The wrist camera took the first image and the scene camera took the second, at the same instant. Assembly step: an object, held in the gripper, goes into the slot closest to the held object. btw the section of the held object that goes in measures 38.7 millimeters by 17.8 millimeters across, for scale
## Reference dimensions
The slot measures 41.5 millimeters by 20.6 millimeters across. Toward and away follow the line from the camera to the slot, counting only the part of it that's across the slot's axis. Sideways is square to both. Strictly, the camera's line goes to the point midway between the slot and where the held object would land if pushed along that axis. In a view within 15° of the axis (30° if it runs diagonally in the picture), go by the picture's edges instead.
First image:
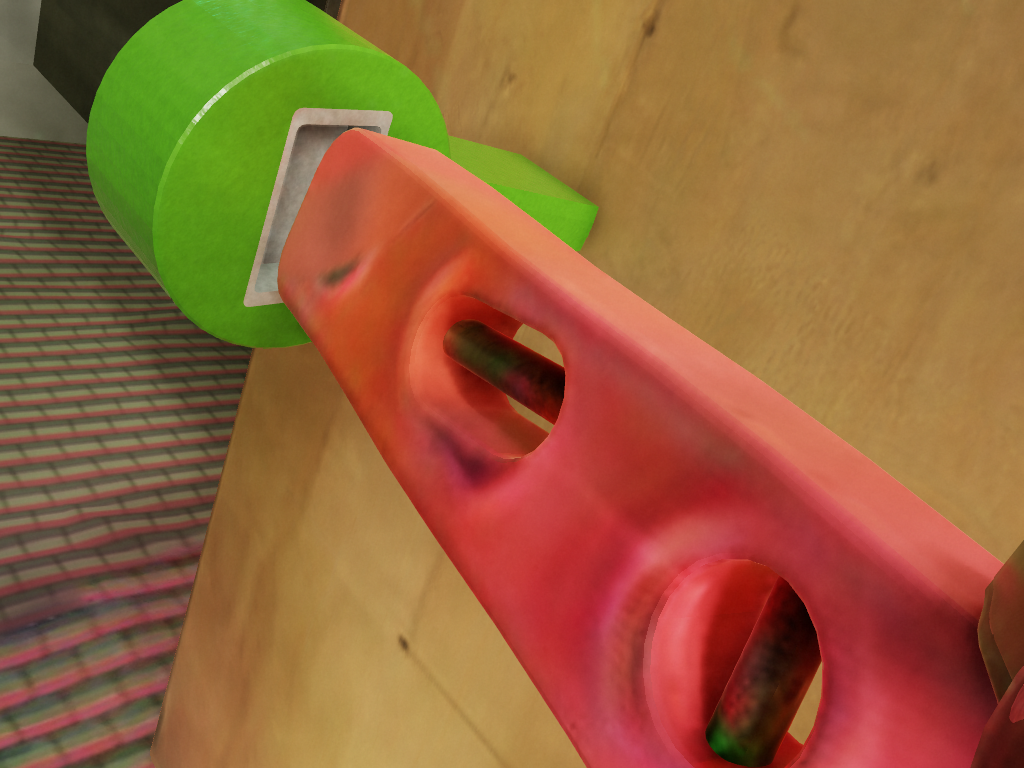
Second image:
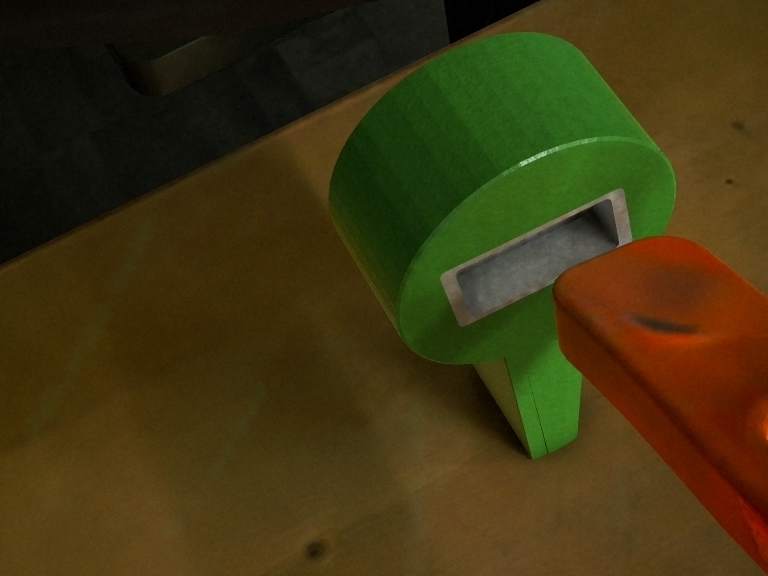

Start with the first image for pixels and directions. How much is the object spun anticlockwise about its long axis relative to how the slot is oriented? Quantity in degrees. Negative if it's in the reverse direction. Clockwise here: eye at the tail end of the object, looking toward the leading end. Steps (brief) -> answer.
Across its leading end, its midline runs from [316, 264] to [369, 148]
Matched to the slot, that would run from [326, 267] to [358, 145]
So it's rolled about 10° clockwise
Answer: -10
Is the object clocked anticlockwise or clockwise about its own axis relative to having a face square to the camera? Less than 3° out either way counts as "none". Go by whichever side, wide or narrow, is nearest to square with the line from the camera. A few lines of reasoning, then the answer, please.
Across its leading end, its midline runs from [316, 264] to [369, 148]
Square to the camera, that would run from [295, 252] to [389, 163]
So it's rolled about 24° anticlockwise
Answer: anticlockwise
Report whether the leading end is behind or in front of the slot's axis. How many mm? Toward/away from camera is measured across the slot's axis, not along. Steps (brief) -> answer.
The first image: leading end at [342, 207], slot at [317, 210]
The second image: leading end at [607, 278], slot at [539, 258]
Let g be the gap along the axis, d the offset away from the first image's camera, and s the offset downward in the first image
s ≈ -3.9 mm
In the first image it looks 3.2 mm out along the axis: 0.65 g + 0.76 d + 0.01 s = 3.2
In the second image it looks 9.7 mm across the axis (right is positive): -0.74 d - 0.68 s = 9.7
Solving: g = 16.1 mm, d = -9.5 mm
Answer: in front, 9.5 mm
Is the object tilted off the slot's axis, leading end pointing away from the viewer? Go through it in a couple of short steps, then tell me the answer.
Leading end at [342, 207]
50 mm back along its center line: [445, 317]
If it were straight, that would be at [492, 339]
The difference has a component of 42.7 px toward the viewer
At about 3.7 px/mm, that's 42.7 / 3.7 = 11.5 mm
Its tail end leans asin(11.5 / 50) = 13° that way, so its leading end points away from the viewer
Answer: yes
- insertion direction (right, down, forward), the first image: [-0.62, -0.56, 0.56]
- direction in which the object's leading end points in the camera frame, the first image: [-0.47, -0.49, 0.73]
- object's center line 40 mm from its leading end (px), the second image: [720, 384]
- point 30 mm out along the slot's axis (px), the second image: [607, 355]
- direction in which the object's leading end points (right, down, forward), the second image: [-0.46, -0.54, 0.71]
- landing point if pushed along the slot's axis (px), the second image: [570, 227]
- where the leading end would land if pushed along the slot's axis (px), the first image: [302, 173]
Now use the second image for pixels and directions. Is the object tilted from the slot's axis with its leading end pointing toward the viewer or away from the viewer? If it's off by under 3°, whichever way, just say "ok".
away
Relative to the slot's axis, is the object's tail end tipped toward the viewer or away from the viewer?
toward
